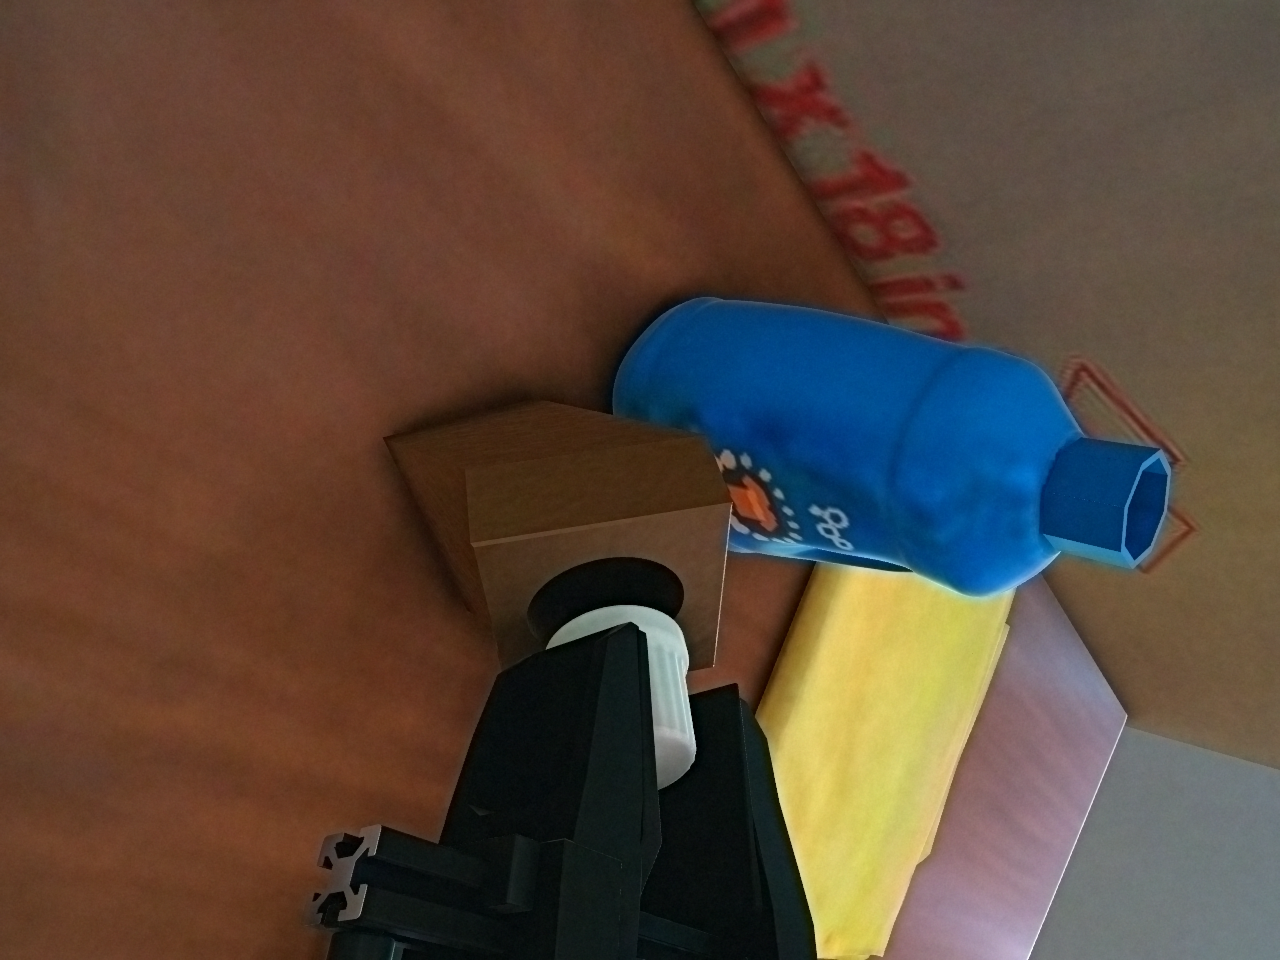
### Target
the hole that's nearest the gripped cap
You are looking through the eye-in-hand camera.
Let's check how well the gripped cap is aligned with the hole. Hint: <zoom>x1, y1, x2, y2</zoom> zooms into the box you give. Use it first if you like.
<zoom>440, 510, 710, 780</zoom>
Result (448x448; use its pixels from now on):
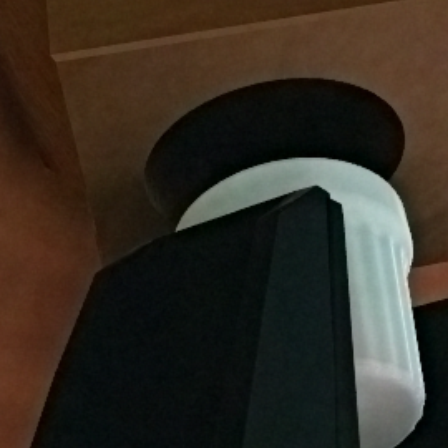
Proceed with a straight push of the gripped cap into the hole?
No. Swing the gripped cap's rear end 4 degrees further from the camera, pivoting on its leading end. Shift the gripped cap 6 mm nearer to the camera. Then push it straight in.
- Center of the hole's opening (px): [276, 164]
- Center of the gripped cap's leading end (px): [288, 230]
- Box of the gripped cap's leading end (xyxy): [171, 152, 402, 299]
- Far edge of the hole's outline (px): [291, 234]
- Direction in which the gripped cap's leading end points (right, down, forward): [-0.17, -0.65, 0.74]
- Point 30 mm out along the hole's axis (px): [331, 422]
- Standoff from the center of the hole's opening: 5 mm
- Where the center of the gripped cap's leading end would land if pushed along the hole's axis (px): [281, 196]
